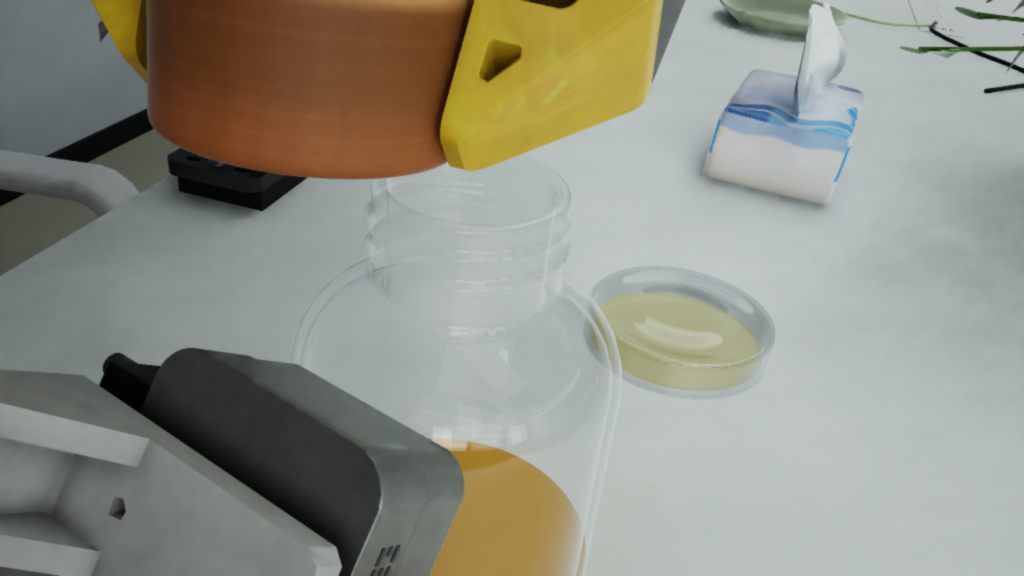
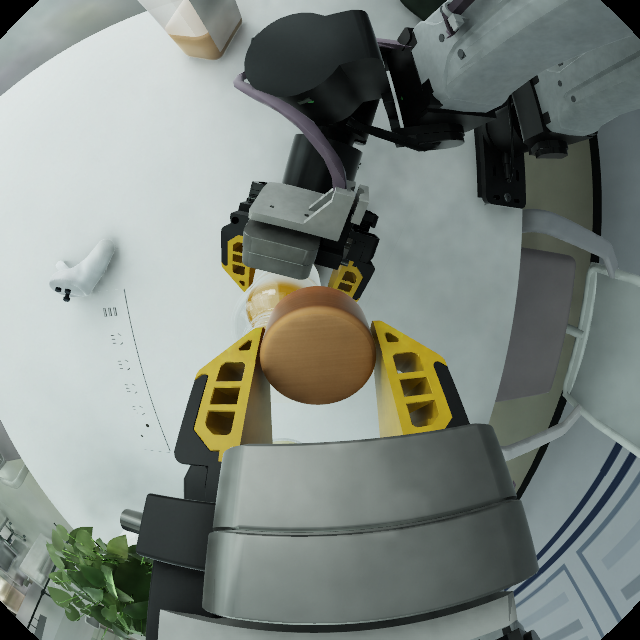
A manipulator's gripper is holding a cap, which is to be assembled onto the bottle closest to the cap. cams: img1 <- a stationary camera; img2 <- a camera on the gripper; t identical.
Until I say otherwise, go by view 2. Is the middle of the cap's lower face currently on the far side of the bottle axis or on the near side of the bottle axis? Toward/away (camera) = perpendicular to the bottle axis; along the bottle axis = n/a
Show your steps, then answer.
View 2: leading end at (317, 332), bottle at (272, 352)
View 1: leading end at (309, 133), bottle at (473, 182)
Let g be the gap along the axis, d the offset away from view 2's camera, and s the offset to the right in view 2
s ≈ 21.9 mm
In view 2 it looks -15.1 mm out along the axis: 0.43 g + 0.89 d - 0.15 s = -15.1
In view 1 it looks 5.7 mm out along the axis: 0.91 g + 0.37 d + 0.19 s = 5.7
Solving: g = 8.8 mm, d = -17.5 mm
Final answer: Near side
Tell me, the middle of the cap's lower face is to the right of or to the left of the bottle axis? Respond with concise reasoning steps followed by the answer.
Leading end at (317, 332), bottle at (272, 352)
Gap along the axis ≈ 8.8 mm
Pushed straight on, it lands at (316, 326)
Its miss has a component of 41.4 px right
Scale that way ≈ 1.89 px/mm
Offset = 41.4 / 1.89 = 21.9 mm
Final answer: Right
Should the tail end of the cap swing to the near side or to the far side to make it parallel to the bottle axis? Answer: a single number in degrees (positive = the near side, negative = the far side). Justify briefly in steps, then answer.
If it were straight, the cap would be seen about 21° from end-on
It's seen about 28° from end-on
Its tail end leans 28 - 21 = 7° to the far side, so its leading end points to the near side
Final answer: 7
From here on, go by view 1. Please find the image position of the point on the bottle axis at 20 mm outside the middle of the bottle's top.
(482, 71)
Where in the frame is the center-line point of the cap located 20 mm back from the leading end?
(317, 8)
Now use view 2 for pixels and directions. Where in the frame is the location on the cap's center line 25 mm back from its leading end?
(318, 360)
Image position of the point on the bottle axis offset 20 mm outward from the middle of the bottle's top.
(267, 369)
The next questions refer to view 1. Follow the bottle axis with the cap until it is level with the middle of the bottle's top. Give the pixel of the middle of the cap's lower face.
(310, 181)
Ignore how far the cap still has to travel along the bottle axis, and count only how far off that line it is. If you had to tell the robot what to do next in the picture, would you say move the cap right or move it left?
I'd say move it right.
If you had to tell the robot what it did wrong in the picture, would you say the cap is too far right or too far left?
I'd say it's too far left.
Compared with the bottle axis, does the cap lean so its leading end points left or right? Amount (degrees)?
Left, 4°
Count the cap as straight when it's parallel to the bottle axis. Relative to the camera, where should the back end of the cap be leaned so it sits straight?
Toward the camera
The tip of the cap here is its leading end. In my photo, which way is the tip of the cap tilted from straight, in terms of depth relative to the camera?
Toward the camera
